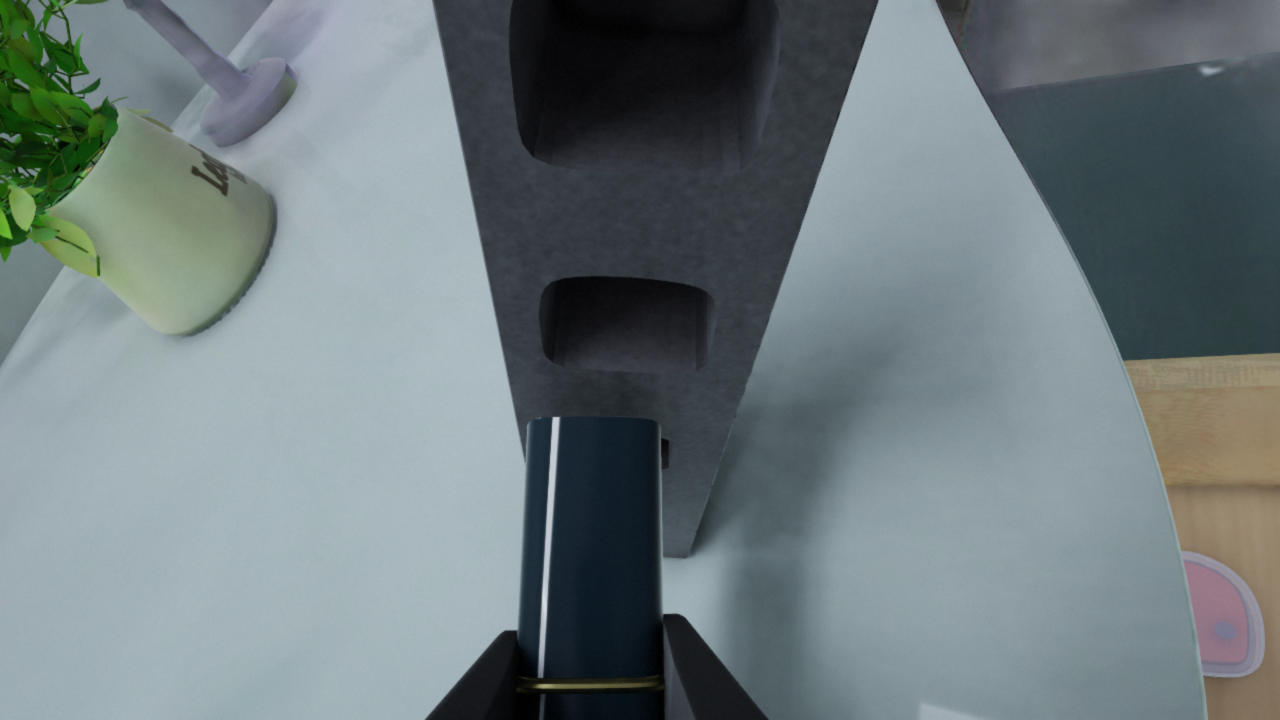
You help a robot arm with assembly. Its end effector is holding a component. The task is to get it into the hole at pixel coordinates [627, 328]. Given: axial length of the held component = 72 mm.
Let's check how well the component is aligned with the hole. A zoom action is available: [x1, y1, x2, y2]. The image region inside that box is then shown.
[380, 60, 1040, 720]
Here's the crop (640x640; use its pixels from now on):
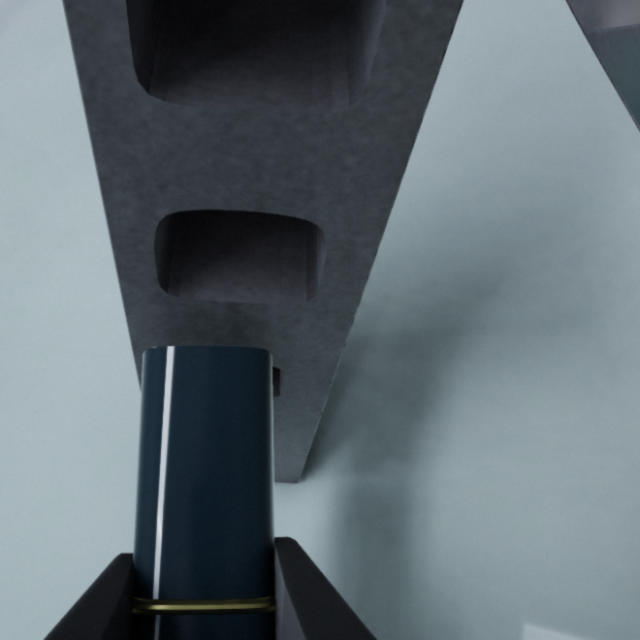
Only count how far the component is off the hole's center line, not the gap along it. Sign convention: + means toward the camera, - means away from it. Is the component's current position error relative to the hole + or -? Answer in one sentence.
The error is -.
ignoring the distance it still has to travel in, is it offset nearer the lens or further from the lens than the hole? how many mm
further from the lens, 20 mm
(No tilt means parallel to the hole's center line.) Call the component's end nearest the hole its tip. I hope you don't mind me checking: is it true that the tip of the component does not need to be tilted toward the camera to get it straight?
Yes
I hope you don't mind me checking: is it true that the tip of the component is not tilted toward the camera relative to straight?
No
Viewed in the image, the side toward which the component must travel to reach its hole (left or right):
Right
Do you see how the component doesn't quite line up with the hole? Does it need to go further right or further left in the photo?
It needs to go further right.
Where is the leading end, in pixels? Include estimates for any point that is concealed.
(208, 357)
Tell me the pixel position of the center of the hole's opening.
(239, 260)
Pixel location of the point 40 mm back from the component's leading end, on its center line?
(203, 622)
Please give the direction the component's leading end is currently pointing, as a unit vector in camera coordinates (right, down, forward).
[0.00, -0.95, 0.33]
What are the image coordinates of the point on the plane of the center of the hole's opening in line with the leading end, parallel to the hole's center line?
(210, 325)
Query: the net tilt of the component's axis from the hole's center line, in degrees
15°
